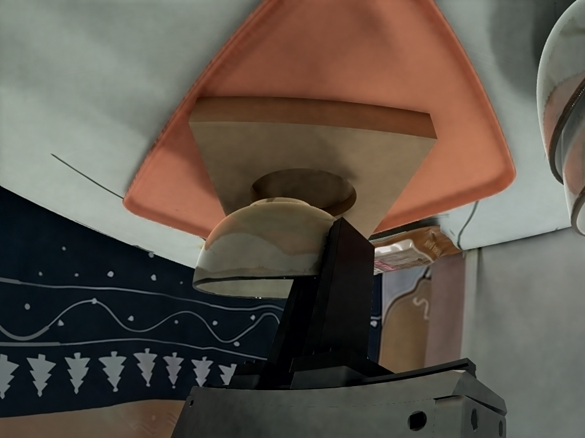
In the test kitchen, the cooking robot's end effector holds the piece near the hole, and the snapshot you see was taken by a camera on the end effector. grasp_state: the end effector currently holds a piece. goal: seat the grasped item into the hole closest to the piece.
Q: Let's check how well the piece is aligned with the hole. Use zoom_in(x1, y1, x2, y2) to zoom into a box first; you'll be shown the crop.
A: zoom_in(170, 110, 410, 350)
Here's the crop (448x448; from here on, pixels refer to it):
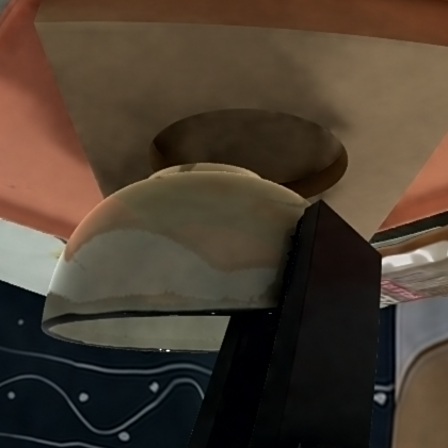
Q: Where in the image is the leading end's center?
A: [204, 187]
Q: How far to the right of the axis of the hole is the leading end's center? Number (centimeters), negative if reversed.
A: -1.59
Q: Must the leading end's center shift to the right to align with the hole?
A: yes
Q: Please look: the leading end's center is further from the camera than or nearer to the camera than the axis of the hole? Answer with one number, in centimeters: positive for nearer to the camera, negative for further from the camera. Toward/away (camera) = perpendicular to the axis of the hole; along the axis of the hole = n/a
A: -0.62
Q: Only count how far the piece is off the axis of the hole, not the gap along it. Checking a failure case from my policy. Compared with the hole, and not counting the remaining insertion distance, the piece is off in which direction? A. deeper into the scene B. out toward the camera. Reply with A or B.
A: A
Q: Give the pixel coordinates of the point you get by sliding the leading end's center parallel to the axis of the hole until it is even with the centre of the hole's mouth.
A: [205, 170]
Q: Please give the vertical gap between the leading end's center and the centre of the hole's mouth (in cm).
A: 0.74
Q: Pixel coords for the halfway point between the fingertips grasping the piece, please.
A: [318, 249]
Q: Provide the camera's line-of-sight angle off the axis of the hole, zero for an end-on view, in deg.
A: 61
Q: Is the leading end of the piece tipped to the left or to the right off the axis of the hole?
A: left
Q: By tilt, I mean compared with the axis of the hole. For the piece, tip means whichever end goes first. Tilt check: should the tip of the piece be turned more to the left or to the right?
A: right
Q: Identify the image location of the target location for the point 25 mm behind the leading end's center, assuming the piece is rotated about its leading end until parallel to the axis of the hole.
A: [200, 248]
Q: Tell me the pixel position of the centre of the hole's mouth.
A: [247, 165]
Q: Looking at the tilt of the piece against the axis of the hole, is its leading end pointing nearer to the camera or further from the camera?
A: nearer
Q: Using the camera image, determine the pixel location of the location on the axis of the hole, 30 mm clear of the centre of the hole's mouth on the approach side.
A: [245, 239]
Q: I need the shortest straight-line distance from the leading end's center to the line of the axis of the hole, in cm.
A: 1.71
